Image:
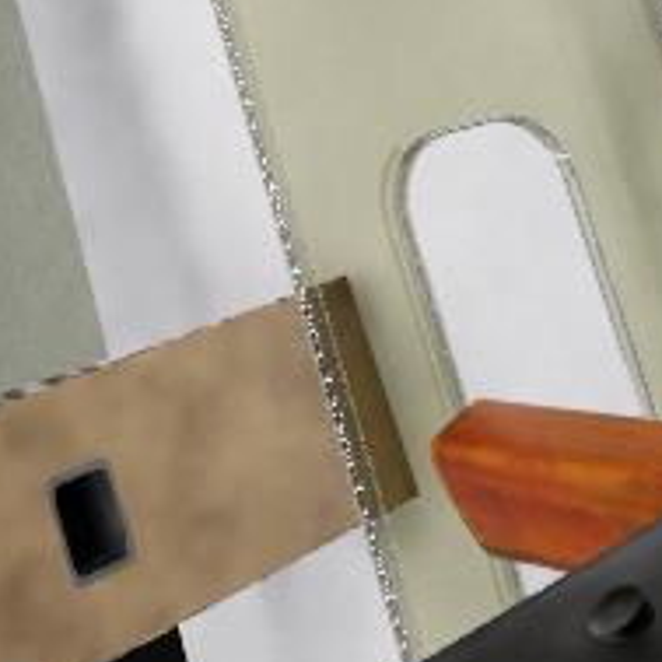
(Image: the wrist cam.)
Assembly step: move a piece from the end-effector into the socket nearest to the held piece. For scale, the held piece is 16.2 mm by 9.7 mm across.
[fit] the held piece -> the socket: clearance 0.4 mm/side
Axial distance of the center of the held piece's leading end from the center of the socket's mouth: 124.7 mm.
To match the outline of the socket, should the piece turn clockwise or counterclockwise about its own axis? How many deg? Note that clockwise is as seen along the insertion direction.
16 deg clockwise
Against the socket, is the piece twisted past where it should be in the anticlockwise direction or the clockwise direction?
anticlockwise
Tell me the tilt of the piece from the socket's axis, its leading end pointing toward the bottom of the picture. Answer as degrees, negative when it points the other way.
-9
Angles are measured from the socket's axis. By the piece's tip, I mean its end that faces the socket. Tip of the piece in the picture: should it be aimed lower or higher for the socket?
lower
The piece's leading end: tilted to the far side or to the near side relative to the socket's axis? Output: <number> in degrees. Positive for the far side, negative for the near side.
2
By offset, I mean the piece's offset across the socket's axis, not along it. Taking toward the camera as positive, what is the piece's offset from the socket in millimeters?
-2.1 mm
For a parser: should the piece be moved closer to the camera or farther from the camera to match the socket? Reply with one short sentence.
It should be moved closer to the camera.
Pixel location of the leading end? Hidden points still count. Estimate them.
(479,474)
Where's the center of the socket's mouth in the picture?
(91,521)
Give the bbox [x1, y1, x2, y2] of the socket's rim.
[51, 464, 132, 580]
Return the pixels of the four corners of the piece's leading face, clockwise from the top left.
(416,445), (476,391), (539,502), (483,560)
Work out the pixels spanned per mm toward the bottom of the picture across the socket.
5.8
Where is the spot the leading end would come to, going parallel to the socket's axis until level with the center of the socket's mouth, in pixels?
(103,521)
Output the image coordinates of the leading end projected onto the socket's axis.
(464,475)
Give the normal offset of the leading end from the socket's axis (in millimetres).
2.1
